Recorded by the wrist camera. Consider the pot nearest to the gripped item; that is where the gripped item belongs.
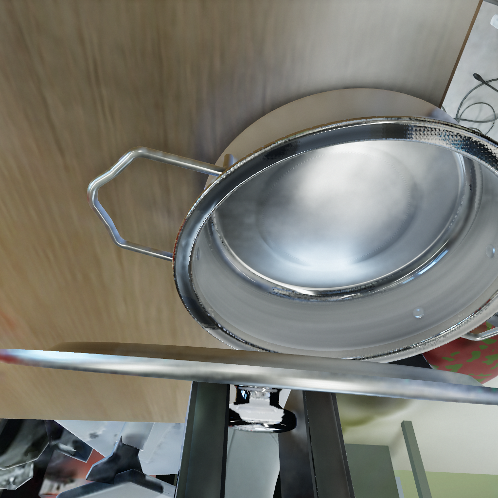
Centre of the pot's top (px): x=349, y=283
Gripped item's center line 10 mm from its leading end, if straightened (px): x=259, y=409
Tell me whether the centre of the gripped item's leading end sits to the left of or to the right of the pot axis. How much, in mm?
23.8 mm left
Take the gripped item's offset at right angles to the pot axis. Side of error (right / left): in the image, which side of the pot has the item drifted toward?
Left
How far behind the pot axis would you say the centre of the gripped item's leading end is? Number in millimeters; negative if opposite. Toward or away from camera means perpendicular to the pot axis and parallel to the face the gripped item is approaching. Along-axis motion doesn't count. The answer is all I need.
-12.6
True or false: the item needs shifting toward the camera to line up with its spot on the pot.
False
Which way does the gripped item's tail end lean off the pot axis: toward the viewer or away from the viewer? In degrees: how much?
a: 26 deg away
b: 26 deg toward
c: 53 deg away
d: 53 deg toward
a
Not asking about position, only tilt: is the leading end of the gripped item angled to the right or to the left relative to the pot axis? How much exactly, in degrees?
8 deg right
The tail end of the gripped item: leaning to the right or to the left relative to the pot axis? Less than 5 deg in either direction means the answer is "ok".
Left
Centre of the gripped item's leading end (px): x=259, y=363
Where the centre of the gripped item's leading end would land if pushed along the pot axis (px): x=259, y=262
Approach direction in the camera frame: [0.02, -0.71, 0.70]
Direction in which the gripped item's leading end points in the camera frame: [0.08, -0.95, 0.31]
